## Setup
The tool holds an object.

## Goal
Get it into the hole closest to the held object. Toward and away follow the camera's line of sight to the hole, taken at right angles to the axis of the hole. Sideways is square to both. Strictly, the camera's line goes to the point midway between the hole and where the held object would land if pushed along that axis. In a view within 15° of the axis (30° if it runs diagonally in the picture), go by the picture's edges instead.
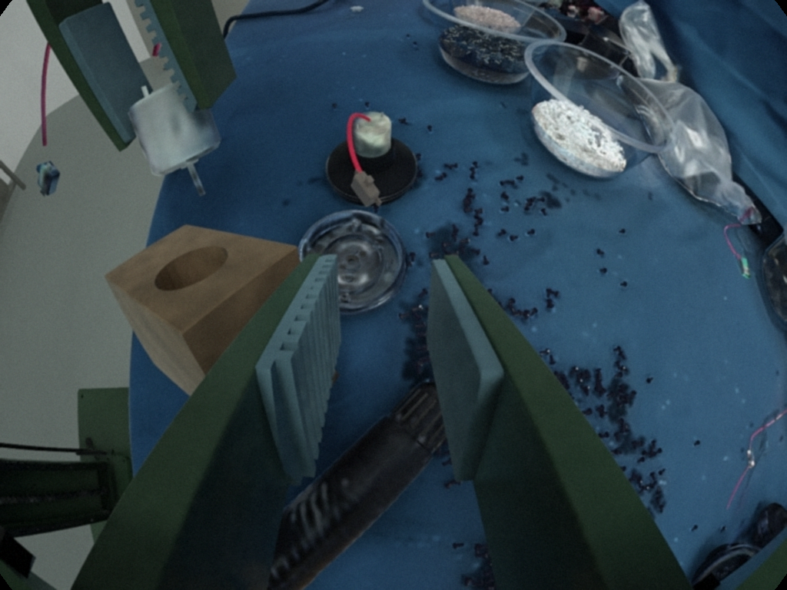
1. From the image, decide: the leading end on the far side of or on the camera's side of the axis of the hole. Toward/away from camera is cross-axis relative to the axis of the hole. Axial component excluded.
Far side
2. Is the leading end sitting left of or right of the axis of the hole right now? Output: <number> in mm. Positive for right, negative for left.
11.2
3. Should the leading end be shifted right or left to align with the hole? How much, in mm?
11.2 mm left
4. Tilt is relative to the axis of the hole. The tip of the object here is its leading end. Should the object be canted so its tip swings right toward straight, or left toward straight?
Left
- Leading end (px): (202,194)
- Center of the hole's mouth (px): (190,266)
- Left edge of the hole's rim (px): (154,282)
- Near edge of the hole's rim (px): (194,284)
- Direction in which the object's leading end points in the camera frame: [0.17, 0.75, 0.64]
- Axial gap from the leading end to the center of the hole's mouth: 19.0 mm
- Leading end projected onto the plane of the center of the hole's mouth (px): (218,246)
